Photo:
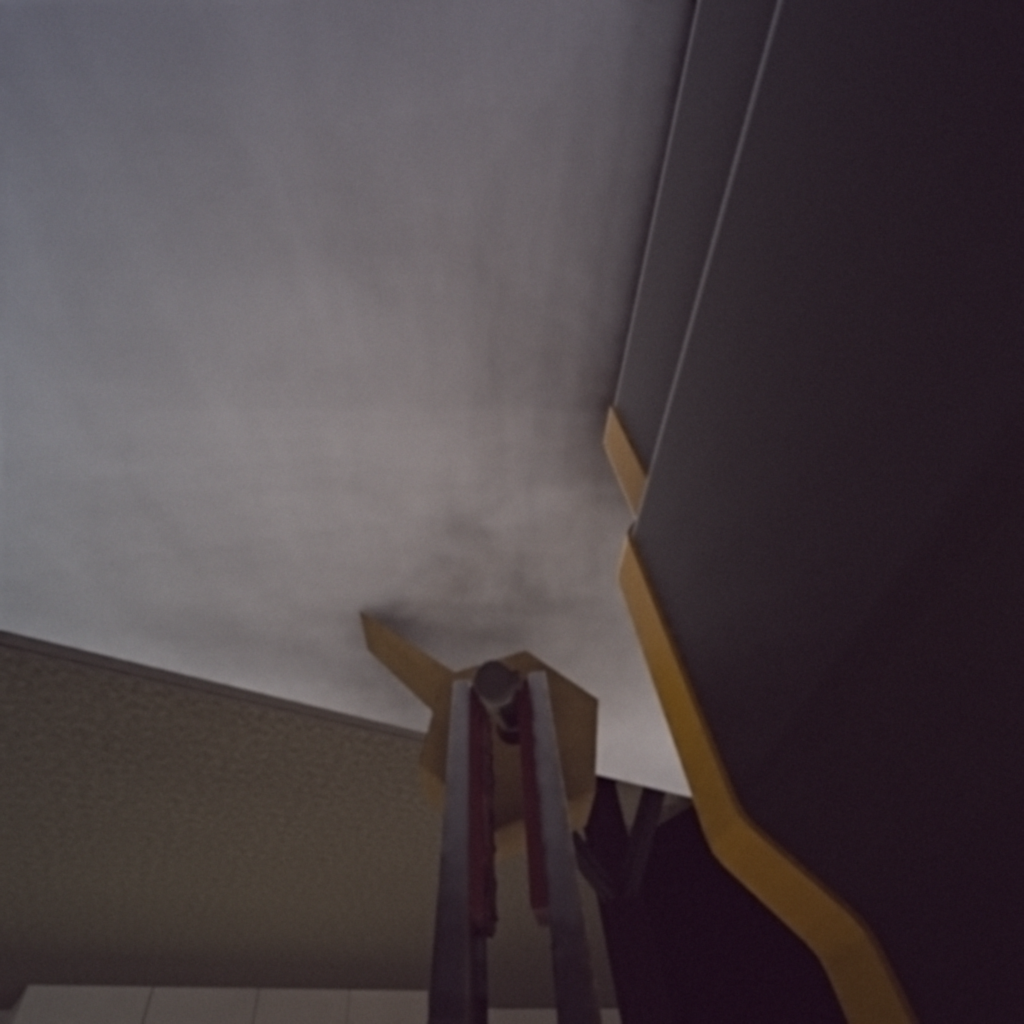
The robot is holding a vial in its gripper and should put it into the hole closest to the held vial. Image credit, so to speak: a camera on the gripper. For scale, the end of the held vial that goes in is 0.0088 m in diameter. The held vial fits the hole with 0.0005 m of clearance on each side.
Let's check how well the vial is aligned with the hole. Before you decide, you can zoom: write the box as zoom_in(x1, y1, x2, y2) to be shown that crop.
zoom_in(410, 590, 610, 790)
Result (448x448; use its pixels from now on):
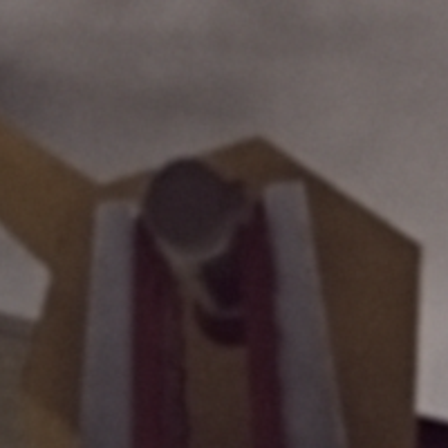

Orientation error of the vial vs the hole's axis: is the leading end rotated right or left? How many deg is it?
5° right

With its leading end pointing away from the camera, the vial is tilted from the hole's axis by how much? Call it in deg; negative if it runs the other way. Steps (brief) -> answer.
Leading end at (228, 278)
30 mm back along its center line: (203, 234)
If it were straight, that would be at (237, 127)
The difference has a component of 95.5 px closer to the camera
At about 8.31 px/mm, that's 95.5 / 8.31 = 11.5 mm
Its rear end leans asin(11.5 / 30) = 23° that way, so its leading end points farther from the camera
Answer: 23

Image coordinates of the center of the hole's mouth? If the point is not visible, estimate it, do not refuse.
(231, 309)

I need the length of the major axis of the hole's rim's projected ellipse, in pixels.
78

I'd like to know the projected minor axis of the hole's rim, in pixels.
72

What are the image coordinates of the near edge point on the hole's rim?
(229, 346)

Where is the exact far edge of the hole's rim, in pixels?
(233, 274)

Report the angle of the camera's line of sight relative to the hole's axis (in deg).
29

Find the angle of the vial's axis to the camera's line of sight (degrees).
9

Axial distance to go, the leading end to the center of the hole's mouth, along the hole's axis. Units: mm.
7.9 mm

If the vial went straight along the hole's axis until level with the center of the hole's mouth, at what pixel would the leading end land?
(226, 312)

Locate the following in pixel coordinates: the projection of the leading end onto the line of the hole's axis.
(233, 275)
